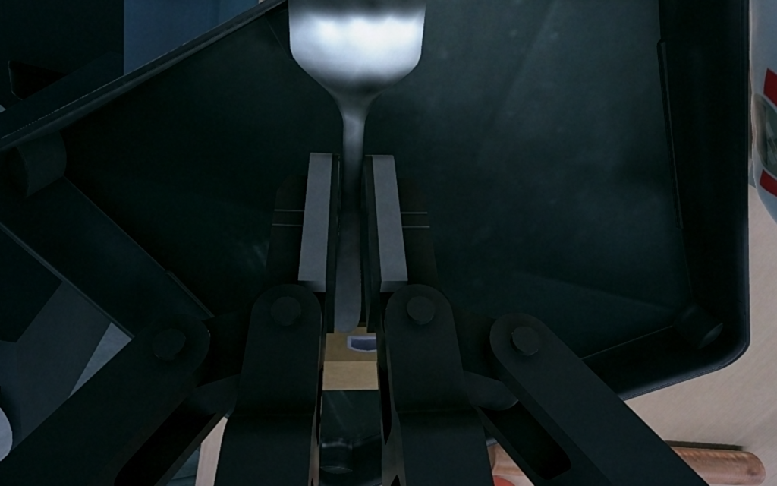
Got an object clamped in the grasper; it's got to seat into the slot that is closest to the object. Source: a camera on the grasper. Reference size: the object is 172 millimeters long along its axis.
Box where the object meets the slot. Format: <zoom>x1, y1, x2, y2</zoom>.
<zoom>290, 240, 440, 390</zoom>
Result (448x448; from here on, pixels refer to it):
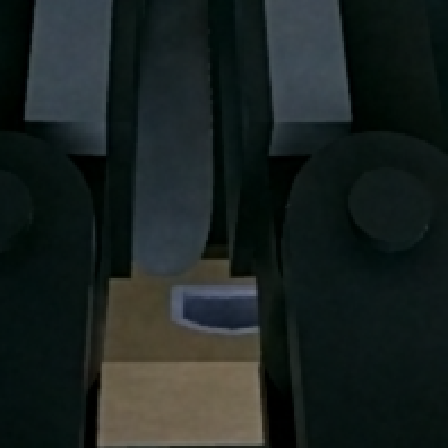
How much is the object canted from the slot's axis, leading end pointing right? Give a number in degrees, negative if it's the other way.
+1
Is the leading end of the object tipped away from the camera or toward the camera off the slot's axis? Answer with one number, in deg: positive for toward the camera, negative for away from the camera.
0
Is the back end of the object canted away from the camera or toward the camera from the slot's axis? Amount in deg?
0°
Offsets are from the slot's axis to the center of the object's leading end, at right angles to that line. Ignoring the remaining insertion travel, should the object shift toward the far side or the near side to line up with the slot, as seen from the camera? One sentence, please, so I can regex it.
It should shift toward the far side.
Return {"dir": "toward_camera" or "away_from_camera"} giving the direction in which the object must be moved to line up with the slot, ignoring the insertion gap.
{"dir": "away_from_camera"}
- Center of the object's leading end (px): [165, 270]
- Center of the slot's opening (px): [231, 309]
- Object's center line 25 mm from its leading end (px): [169, 186]
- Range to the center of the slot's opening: 21.6 cm
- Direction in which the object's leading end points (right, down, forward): [-0.10, 0.57, 0.82]
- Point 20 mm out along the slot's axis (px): [242, 255]
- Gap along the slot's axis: 22 mm
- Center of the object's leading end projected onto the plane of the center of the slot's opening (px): [160, 331]
